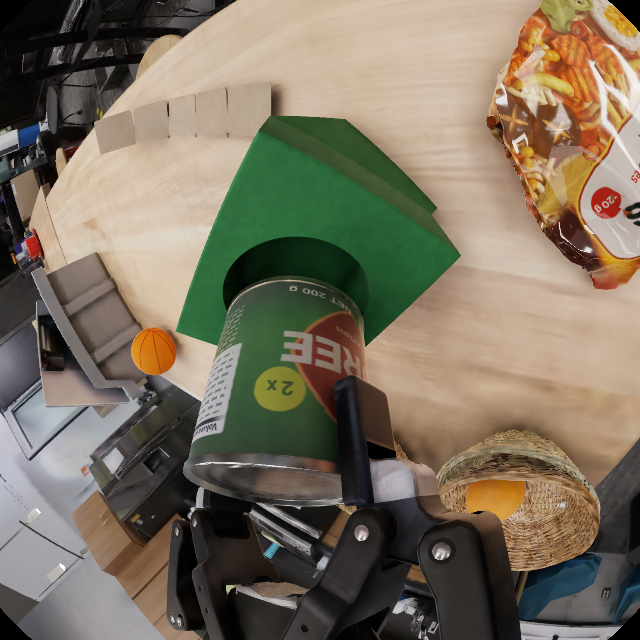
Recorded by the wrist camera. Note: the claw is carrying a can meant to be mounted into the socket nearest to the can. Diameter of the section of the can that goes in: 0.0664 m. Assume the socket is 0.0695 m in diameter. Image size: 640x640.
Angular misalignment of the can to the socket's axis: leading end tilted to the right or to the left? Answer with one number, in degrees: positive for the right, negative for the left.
4
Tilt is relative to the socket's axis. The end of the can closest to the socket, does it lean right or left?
It leans right.
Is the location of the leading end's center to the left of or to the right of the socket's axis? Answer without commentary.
Left
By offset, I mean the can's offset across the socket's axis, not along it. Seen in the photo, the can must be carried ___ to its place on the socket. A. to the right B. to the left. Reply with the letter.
A
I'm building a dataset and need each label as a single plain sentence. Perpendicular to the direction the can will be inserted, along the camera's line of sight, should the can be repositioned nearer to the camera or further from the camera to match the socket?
It should be repositioned nearer to the camera.
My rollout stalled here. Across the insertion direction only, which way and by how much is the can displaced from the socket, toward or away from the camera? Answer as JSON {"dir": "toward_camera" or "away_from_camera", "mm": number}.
{"dir": "away_from_camera", "mm": 12}
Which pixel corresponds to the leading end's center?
[294, 330]
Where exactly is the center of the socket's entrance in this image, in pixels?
[296, 300]
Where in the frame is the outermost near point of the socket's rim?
[297, 236]
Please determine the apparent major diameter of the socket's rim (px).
147
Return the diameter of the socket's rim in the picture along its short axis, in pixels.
110
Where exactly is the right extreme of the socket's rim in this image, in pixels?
[368, 301]
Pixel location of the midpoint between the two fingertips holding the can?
[284, 398]
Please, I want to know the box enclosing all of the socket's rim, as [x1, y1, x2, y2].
[222, 236, 369, 346]
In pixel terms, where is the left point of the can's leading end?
[227, 326]
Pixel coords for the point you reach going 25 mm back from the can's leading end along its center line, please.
[290, 373]
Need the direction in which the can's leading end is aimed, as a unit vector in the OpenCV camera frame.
[0.02, -0.71, 0.70]
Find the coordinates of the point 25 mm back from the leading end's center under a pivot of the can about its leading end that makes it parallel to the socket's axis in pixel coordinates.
[294, 374]
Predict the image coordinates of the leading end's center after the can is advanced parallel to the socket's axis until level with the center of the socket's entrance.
[294, 318]
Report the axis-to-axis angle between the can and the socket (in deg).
4
